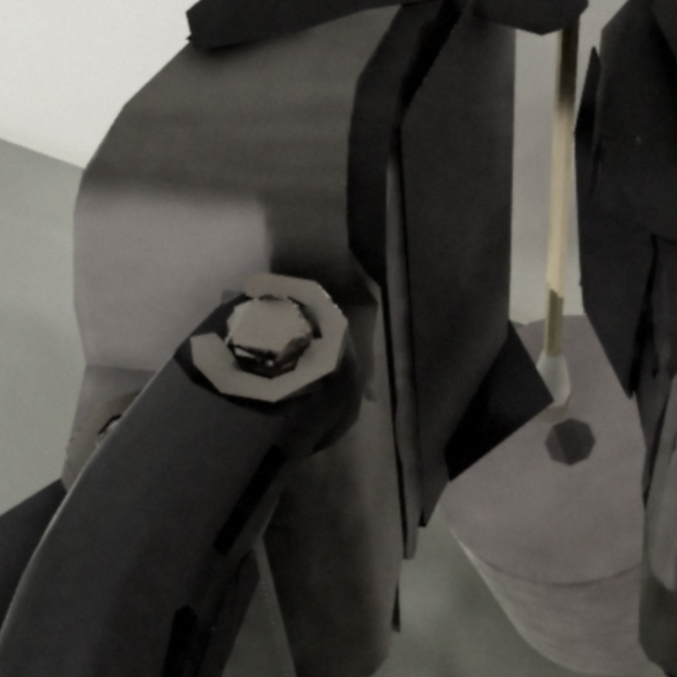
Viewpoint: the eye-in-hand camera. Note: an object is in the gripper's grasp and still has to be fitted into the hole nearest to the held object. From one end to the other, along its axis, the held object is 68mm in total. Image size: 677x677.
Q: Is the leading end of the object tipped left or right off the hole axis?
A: left
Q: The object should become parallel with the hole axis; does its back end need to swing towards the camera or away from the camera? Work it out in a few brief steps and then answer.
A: Leading end at [549, 414]
50 mm back along its center line: [564, 118]
If it were straight, that would be at [469, 206]
The difference has a component of 61.7 px away from the camera
At about 8.57 px/mm, that's 61.7 / 8.57 = 7.2 mm
Its back end leans asin(7.2 / 50) = 8° that way, so its leading end points towards the camera
Answer: towards
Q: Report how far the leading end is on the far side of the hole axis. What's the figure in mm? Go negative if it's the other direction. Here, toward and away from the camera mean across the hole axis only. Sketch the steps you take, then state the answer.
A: Leading end at [549, 414], hole at [570, 441]
Gap along the axis ≈ 17.0 mm
Pushed straight in, it lands at [568, 463]
Its miss has a component of 19.8 px towards the camera
Scale that way ≈ 6.85 px/mm
Offset = 19.8 / 6.85 = 2.9 mm
Answer: -2.9
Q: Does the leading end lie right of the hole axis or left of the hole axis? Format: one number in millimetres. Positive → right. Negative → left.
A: -1.3
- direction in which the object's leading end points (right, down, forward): [-0.06, 0.68, 0.73]
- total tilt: 16 degrees
